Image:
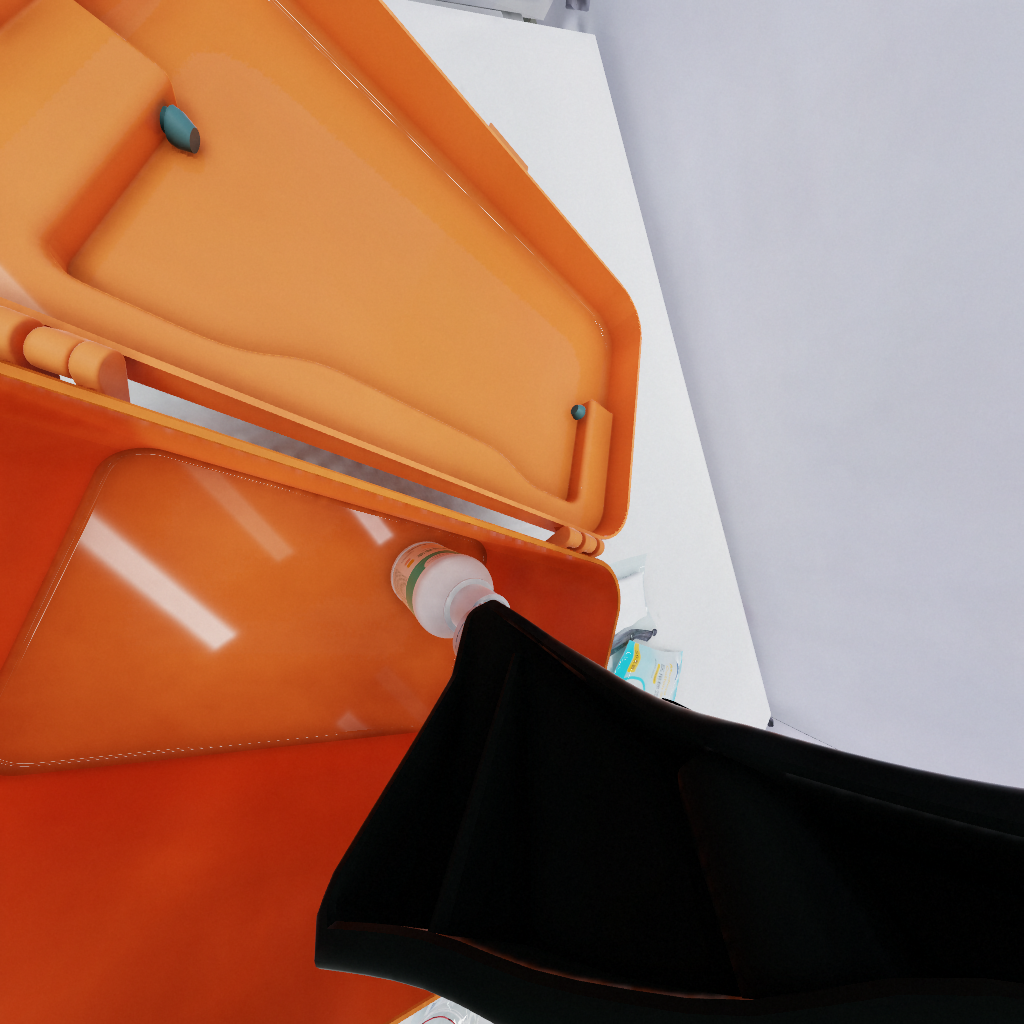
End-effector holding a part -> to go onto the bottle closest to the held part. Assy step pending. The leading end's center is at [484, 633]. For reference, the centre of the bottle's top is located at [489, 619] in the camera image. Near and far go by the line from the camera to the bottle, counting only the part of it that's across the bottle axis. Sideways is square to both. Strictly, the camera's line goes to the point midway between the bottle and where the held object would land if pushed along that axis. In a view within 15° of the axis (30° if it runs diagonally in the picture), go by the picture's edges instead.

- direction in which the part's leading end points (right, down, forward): [-0.51, -0.12, 0.85]
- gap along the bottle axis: 5 mm
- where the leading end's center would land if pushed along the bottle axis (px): [478, 629]
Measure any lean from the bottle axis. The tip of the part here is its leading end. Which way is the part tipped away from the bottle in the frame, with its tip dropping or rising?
rising
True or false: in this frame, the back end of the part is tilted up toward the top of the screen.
False
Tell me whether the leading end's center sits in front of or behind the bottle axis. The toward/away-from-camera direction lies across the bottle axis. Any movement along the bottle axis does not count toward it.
in front
